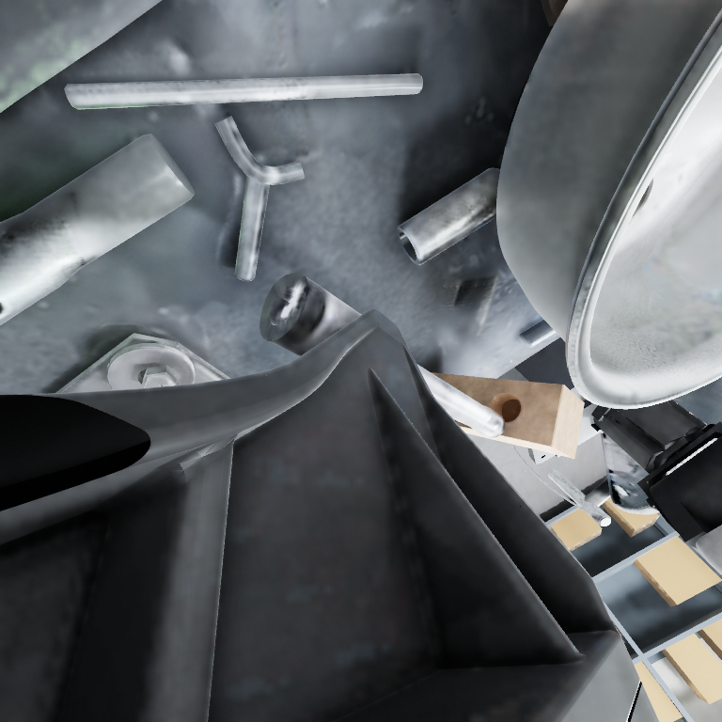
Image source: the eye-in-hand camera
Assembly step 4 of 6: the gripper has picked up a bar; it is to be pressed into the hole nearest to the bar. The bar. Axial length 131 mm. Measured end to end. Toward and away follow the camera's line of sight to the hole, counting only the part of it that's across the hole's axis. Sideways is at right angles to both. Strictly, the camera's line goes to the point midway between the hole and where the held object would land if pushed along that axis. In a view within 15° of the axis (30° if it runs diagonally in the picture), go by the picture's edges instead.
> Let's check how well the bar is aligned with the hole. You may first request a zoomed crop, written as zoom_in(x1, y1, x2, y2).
zoom_in(410, 360, 550, 500)
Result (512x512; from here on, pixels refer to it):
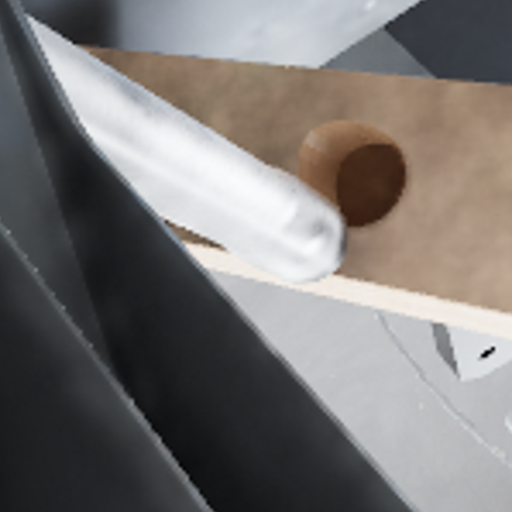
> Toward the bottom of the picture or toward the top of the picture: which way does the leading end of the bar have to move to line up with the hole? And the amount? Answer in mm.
up, 10.9 mm
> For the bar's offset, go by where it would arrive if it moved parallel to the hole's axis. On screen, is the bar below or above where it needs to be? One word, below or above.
below
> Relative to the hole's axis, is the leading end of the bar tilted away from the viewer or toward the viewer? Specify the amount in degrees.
away, 5°
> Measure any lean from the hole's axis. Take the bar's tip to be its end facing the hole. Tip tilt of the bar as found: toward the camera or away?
As found, the tip is tilted 5° away from the camera.
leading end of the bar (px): (297, 233)
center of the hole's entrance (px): (348, 171)
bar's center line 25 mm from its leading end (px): (220, 189)
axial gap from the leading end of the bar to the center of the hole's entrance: 2.9 mm
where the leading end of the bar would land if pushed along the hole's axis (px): (306, 237)
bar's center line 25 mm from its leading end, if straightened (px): (204, 188)
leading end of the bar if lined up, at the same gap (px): (338, 165)
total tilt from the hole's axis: 5°
